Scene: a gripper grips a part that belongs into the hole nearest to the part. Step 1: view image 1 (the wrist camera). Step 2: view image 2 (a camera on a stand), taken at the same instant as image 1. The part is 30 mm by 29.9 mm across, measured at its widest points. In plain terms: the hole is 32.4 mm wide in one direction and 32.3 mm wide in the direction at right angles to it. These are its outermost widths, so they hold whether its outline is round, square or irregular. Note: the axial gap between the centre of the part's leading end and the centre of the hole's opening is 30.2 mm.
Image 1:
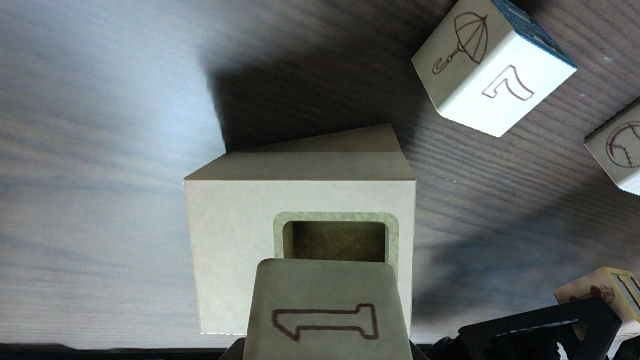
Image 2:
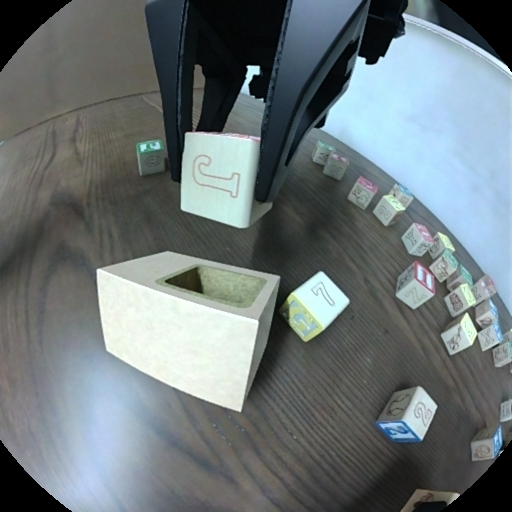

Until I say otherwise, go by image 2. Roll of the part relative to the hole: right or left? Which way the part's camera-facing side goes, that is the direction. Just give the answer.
left

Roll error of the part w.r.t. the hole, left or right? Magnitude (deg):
left, 6°

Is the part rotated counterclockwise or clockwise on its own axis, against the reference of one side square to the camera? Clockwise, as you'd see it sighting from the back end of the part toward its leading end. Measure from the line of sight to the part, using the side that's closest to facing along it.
clockwise

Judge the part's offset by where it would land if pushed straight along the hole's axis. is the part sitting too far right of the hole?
yes

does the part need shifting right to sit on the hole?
no

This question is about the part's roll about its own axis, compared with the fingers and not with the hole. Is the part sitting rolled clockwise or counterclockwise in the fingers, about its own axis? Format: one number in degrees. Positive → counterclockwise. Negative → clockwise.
-5

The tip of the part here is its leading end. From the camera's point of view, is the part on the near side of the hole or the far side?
The far side.

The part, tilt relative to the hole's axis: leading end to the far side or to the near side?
far side

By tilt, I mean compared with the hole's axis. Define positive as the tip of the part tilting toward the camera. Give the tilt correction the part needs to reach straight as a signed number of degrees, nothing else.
21

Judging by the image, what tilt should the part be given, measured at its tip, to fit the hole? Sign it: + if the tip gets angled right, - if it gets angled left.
-3°

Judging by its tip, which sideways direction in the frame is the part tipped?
Right

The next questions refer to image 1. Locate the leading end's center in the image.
(322, 304)

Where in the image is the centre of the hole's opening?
(335, 270)

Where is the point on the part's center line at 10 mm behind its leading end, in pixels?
(322, 342)

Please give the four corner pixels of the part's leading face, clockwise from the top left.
(256, 256), (396, 261), (376, 343), (259, 339)

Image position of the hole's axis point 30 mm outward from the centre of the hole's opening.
(328, 328)

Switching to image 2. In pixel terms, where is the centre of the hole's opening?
(216, 281)

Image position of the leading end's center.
(228, 207)

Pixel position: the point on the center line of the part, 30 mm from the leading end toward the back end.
(237, 135)

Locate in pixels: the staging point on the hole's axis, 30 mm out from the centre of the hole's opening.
(225, 207)

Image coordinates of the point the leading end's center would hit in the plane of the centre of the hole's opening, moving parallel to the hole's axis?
(219, 276)

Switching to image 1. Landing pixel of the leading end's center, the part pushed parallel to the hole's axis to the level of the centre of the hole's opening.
(331, 250)
